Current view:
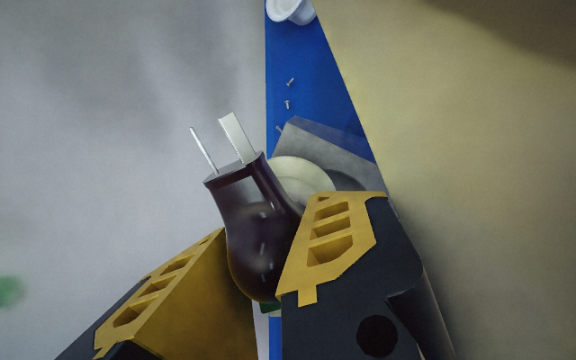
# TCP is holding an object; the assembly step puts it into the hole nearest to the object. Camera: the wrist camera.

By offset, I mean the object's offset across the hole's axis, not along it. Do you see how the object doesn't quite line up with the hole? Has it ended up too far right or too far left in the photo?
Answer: It's ended up too far left.
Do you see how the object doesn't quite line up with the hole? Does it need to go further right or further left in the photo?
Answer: It needs to go further right.
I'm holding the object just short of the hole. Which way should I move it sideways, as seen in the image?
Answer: Right.
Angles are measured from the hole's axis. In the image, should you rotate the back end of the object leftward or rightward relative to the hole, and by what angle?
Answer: Leftward, 5°
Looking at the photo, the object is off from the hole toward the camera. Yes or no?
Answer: Yes
